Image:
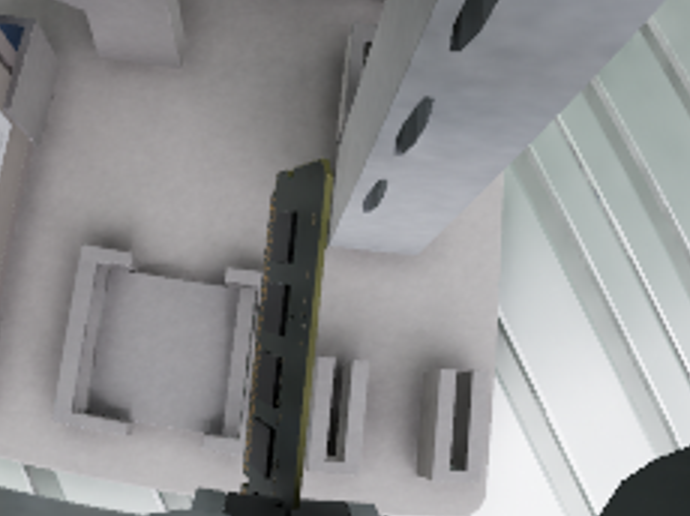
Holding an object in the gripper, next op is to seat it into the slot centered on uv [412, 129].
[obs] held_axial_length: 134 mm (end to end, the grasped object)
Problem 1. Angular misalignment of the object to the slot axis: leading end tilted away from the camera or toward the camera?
toward
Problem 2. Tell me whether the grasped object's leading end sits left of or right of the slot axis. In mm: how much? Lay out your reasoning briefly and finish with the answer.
Leading end at (301, 166), slot at (412, 129)
Gap along the axis ≈ 11.3 mm
Pushed straight in, it lands at (308, 108)
Its miss has a component of 105.0 px left
Scale that way ≈ 5.3 px/mm
Offset = 105.0 / 5.3 = 19.8 mm
Answer: 19.8 mm left
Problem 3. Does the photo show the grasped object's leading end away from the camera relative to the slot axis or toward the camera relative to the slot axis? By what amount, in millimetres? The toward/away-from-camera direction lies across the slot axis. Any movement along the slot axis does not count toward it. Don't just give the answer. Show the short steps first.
Leading end at (301, 166), slot at (412, 129)
Gap along the axis ≈ 11.3 mm
Pushed straight in, it lands at (308, 108)
Its miss has a component of 10.9 px toward the camera
Scale that way ≈ 1.9 px/mm
Offset = 10.9 / 1.9 = 5.7 mm
Answer: 5.7 mm toward
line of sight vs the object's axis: 82°
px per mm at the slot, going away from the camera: 1.9
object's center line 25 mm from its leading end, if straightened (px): (285, 302)
